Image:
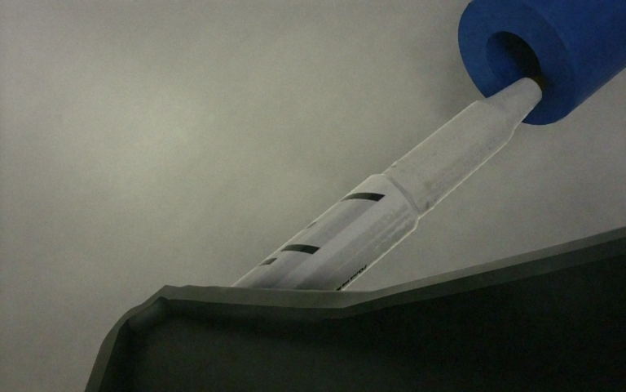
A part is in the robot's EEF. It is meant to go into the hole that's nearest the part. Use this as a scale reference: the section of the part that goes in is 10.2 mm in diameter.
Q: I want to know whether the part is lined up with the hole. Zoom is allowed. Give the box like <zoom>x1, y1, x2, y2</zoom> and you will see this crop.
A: <zoom>336, 0, 626, 290</zoom>
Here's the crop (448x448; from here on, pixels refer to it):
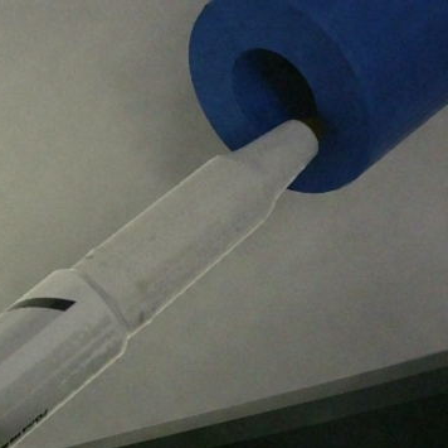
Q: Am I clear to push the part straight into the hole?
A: Not yet. Tilt the part's rear end 5.5° towards the camera, pivoting on its leading end. Shift the part 5 mm up in the image and 3 mm away from the camera. Then guide it straight in.
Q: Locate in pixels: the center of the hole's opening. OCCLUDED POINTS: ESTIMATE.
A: [272, 97]
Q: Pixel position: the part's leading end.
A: [318, 123]
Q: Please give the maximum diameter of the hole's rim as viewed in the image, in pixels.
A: 107 px
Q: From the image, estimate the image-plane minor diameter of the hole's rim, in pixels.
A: 70 px
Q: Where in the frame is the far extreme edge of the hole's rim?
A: [246, 118]
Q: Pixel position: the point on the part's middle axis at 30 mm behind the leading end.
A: [102, 300]
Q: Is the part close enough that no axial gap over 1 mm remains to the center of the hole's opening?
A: Yes
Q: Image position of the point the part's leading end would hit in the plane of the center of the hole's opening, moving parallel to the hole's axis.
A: [319, 123]
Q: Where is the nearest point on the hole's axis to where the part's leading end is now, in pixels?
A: [272, 97]
